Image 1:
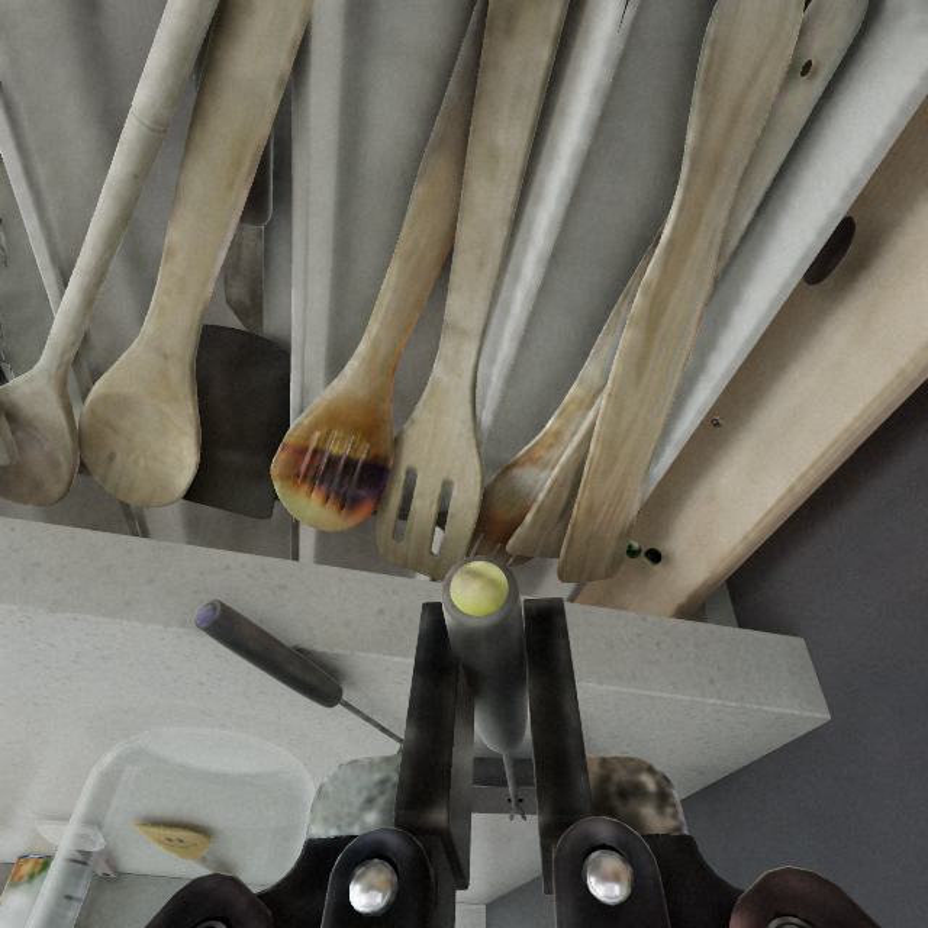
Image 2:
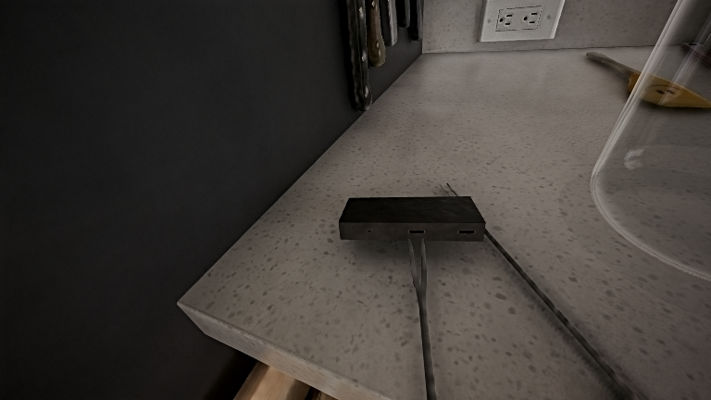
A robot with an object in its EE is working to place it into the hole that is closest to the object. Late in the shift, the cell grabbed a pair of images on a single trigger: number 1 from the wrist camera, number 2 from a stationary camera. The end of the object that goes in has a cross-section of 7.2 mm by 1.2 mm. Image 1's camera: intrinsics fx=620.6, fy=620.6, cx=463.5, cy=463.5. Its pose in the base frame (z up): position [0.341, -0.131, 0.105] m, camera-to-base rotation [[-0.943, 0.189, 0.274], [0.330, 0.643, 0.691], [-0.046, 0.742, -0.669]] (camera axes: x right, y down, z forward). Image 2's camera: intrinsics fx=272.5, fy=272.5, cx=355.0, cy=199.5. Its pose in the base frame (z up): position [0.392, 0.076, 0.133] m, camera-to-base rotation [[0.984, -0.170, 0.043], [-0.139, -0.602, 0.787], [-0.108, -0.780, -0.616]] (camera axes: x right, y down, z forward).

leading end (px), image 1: (518, 819)
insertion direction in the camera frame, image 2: [0.15, -0.40, 0.90]
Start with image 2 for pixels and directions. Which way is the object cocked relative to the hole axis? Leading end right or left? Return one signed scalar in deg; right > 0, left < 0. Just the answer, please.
-0.2
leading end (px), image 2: (415, 239)
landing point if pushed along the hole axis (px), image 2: (413, 220)
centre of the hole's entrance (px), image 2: (416, 231)
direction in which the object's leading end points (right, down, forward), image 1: [0.09, 0.60, 0.80]
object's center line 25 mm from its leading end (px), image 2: (420, 282)
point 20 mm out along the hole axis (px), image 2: (418, 253)
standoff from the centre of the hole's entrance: 18.2 mm
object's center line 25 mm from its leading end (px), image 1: (516, 810)
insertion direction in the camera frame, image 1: [0.08, 0.45, 0.89]
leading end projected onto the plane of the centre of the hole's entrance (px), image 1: (518, 817)
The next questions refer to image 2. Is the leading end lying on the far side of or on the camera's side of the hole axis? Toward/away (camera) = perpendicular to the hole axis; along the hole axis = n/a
camera's side
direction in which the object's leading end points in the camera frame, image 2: [0.12, -0.55, 0.83]
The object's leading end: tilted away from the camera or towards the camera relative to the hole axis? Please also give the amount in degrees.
10.0 degrees towards
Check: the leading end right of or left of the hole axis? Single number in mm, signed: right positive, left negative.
-0.7
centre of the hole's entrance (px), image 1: (515, 800)
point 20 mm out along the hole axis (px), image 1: (514, 802)
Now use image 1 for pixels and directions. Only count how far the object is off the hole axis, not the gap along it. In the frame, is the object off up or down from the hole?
down
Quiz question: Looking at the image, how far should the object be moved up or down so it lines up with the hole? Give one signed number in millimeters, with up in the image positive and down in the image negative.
+6.6 mm
